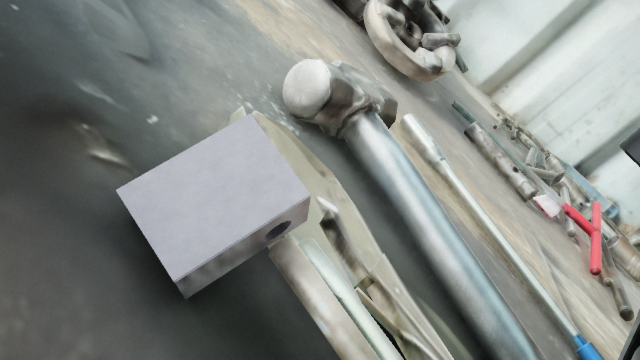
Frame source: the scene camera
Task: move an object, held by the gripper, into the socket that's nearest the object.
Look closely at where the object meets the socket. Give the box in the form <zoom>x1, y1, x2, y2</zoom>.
<zoom>220, 190, 360, 330</zoom>
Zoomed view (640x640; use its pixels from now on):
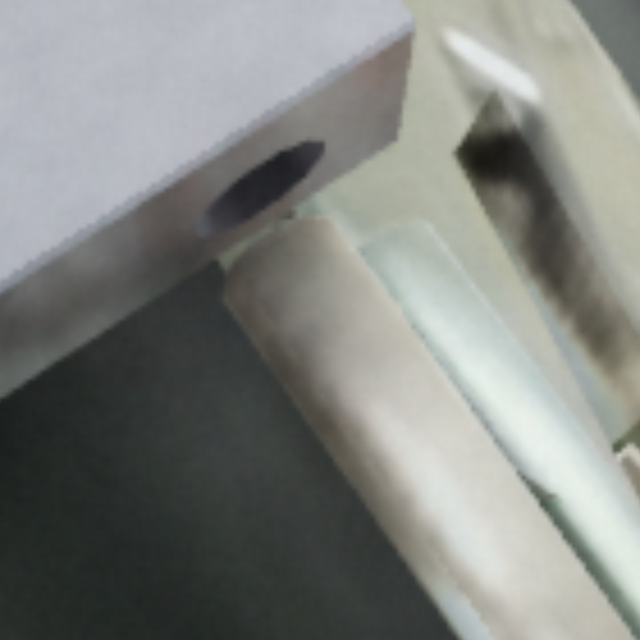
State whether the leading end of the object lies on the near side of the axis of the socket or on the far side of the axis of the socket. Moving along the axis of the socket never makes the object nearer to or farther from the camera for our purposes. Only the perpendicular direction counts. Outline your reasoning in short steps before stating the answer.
Leading end at (268, 245), socket at (261, 188)
Gap along the axis ≈ 1.9 mm
Pushed straight in, it lands at (254, 225)
Its miss has a component of 26.3 px to the far side
Scale that way ≈ 3.5 px/mm
Offset = 26.3 / 3.5 = 7.5 mm
Final answer: Far side
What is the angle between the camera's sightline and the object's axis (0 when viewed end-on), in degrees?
76°
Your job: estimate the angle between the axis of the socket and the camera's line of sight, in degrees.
75°
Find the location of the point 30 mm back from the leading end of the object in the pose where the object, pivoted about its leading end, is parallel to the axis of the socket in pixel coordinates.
(506, 580)
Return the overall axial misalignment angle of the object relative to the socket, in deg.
0°
